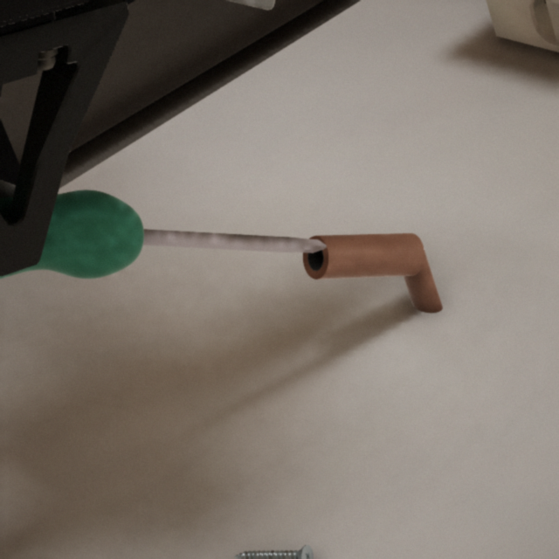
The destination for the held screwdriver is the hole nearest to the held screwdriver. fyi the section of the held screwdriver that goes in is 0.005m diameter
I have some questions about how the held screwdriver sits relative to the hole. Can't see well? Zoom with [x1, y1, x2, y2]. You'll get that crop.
[240, 180, 380, 320]
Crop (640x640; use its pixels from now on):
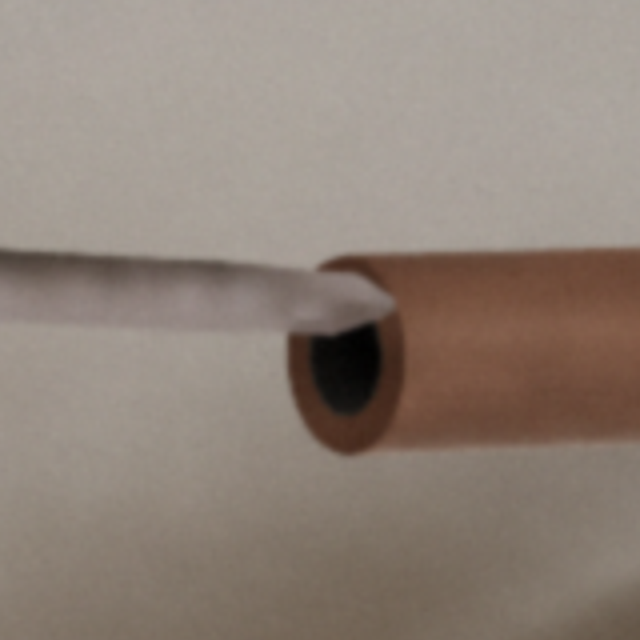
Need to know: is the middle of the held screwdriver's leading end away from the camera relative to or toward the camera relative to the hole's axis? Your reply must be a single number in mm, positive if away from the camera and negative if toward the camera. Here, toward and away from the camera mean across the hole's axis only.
-8
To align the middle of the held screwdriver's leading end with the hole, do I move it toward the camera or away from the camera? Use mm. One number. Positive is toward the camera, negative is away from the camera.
-8
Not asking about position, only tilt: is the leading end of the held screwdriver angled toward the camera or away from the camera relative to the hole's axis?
away
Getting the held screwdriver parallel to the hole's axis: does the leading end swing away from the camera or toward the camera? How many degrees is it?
2° toward
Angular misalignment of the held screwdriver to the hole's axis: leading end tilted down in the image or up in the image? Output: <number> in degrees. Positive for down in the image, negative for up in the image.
3
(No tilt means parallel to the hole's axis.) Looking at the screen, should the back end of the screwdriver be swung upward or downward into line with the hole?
downward
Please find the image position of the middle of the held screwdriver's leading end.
(391, 306)
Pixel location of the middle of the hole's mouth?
(345, 355)
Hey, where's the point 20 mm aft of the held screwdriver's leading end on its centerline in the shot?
(166, 295)
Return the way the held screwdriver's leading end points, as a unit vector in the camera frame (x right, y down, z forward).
[0.79, 0.03, 0.62]
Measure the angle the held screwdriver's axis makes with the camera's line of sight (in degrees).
51
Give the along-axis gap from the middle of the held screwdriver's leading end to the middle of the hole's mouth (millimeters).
2
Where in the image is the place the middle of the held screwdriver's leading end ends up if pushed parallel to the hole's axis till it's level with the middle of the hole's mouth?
(415, 305)
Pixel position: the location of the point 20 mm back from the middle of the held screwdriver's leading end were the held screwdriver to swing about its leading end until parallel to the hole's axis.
(159, 313)
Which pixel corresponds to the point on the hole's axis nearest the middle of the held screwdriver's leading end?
(322, 356)
